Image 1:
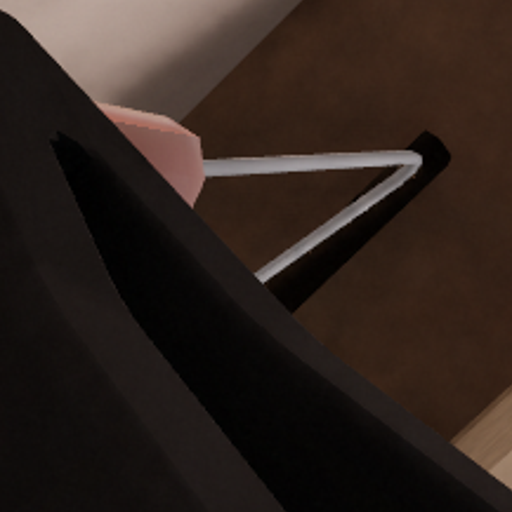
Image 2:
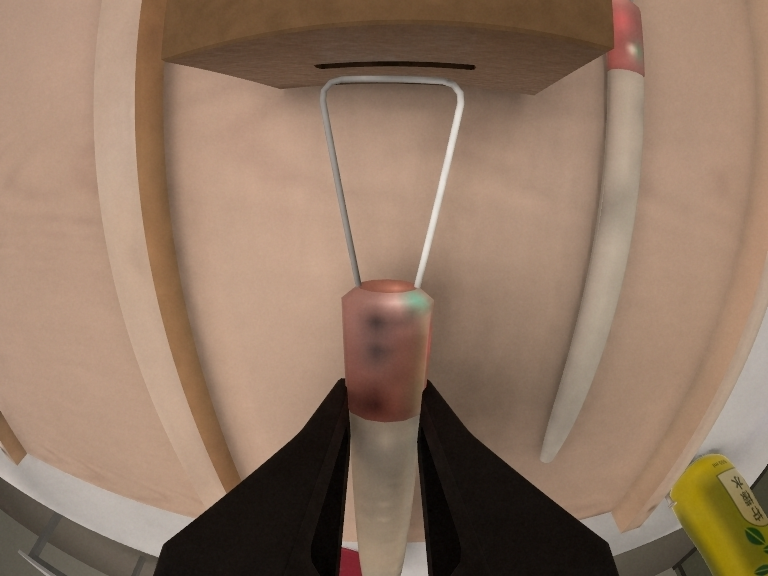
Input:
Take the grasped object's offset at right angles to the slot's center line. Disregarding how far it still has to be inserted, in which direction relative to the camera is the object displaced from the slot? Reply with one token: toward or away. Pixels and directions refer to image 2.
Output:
away
